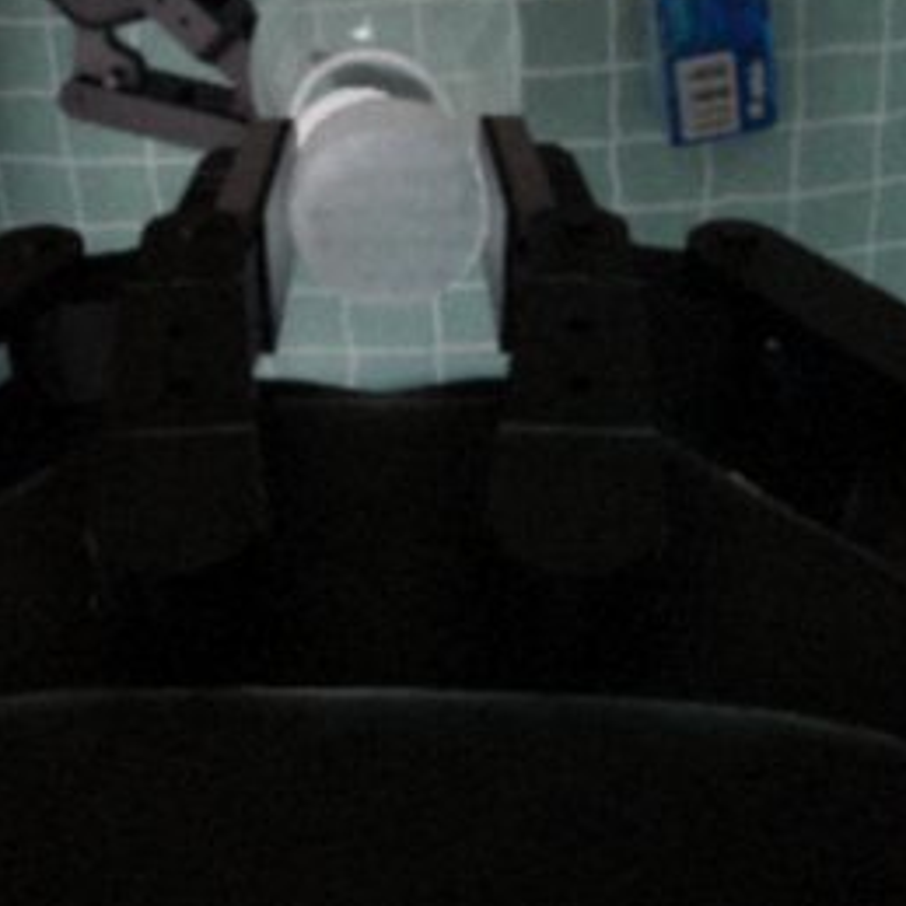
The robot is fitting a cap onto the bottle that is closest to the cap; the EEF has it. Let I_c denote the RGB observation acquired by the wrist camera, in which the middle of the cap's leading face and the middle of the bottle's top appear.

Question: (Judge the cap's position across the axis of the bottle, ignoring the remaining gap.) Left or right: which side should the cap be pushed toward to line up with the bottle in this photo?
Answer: left
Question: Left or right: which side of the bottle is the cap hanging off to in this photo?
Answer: right
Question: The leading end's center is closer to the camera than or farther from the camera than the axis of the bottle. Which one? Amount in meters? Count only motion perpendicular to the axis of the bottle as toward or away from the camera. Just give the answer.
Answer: 0.001 m closer
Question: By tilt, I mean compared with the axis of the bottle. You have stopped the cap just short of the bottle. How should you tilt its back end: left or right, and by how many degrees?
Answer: Left, 4°
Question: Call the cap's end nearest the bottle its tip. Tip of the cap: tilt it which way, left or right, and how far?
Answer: 4° to the right
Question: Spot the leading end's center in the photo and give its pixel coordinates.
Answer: (387, 185)
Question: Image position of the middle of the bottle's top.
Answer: (364, 158)
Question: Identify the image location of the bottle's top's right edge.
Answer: (439, 174)
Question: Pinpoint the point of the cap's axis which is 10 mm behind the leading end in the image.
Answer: (387, 212)
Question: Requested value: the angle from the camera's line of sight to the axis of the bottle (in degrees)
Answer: 24
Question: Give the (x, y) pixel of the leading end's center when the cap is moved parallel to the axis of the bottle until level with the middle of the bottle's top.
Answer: (392, 157)
